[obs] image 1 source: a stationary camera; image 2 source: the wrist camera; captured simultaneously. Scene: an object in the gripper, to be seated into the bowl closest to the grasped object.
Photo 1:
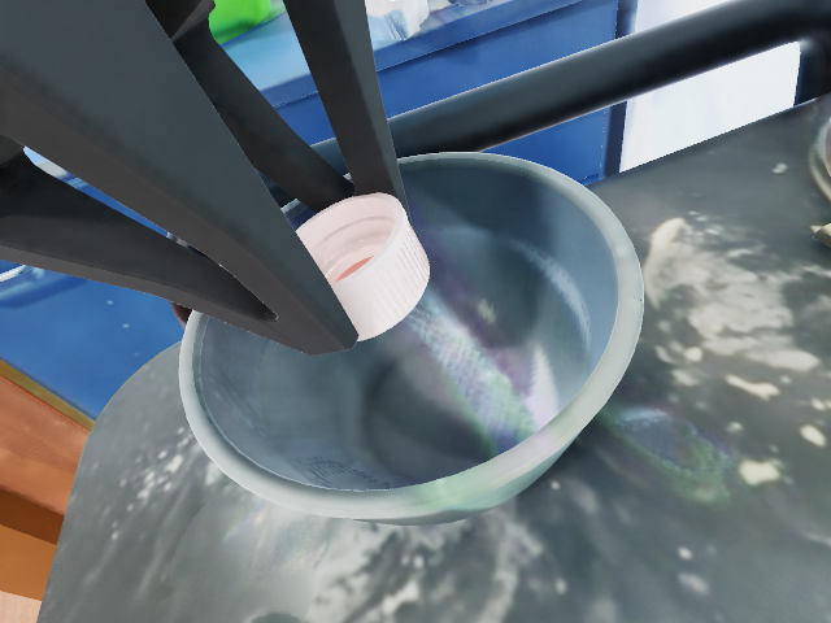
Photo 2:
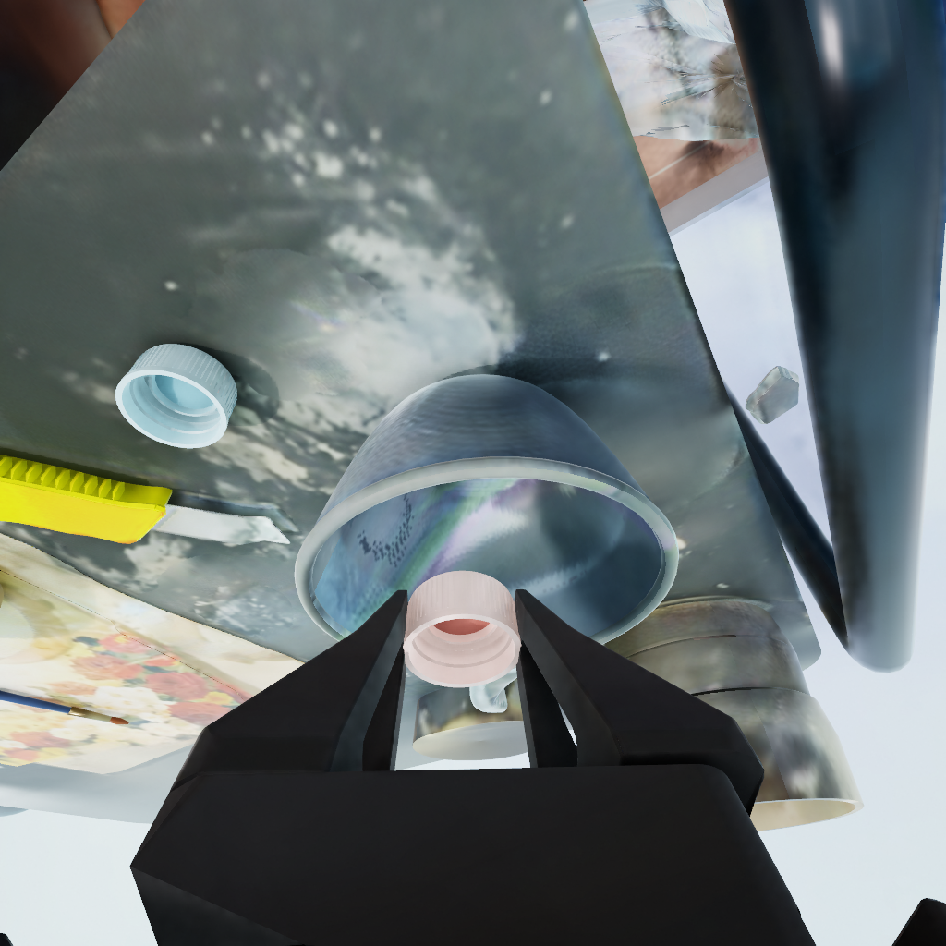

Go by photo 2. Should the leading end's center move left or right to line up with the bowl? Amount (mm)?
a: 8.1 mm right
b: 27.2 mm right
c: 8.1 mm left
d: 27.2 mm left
a
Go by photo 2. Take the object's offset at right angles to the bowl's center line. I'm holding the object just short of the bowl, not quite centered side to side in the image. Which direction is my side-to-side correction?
Rightward.
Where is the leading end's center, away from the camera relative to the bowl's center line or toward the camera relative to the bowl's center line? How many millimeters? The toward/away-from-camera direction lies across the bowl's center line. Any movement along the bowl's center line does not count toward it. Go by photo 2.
toward, 2.0 mm
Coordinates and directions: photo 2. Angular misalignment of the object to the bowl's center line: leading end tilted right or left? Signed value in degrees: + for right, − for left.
0
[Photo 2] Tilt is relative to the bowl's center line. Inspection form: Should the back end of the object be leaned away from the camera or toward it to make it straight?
The back end should be leaned 11° away from the camera.
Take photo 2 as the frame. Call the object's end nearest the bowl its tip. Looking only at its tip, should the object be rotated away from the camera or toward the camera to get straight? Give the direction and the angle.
Toward the camera, 11°
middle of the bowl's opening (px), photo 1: [392, 276]
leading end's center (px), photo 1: [370, 292]
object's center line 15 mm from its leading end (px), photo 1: [337, 244]
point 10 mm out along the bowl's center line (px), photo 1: [380, 245]
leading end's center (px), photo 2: [461, 605]
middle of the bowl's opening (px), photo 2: [488, 598]
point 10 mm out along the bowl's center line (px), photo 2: [490, 629]
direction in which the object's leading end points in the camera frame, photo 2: [-0.04, -0.57, 0.82]
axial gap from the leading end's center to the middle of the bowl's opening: 2.9 mm
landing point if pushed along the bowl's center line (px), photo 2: [460, 596]
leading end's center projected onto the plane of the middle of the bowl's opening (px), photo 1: [374, 301]
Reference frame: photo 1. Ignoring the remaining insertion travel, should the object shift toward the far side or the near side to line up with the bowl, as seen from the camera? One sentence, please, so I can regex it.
It should shift toward the far side.
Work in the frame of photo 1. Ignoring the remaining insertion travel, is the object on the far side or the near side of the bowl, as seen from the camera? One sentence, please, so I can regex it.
It is on the near side.
